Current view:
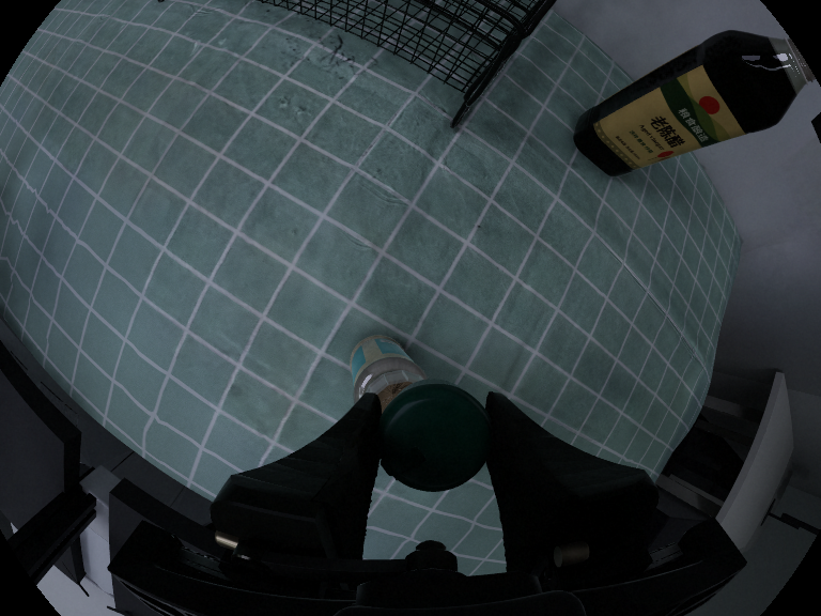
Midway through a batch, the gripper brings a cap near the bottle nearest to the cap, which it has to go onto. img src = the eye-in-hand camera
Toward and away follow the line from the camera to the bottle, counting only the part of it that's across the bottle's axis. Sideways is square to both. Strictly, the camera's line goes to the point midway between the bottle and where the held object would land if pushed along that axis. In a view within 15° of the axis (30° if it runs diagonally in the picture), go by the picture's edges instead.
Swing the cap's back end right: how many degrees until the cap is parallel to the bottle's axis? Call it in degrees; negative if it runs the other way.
+11

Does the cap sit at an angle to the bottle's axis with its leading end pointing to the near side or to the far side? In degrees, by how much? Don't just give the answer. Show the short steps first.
Leading end at [432, 421]
20 mm back along its center line: [432, 441]
If it were straight, that would be at [449, 445]
The difference has a component of 10.7 px to the near side
At about 2.62 px/mm, that's 10.7 / 2.62 = 4.1 mm
Its back end leans asin(4.1 / 20) = 12° that way, so its leading end points to the far side
Answer: 12 degrees to the far side
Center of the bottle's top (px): [403, 416]
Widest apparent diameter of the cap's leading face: 89 px
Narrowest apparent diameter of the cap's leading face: 82 px
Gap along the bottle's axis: 8.1 mm
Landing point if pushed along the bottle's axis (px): [427, 413]
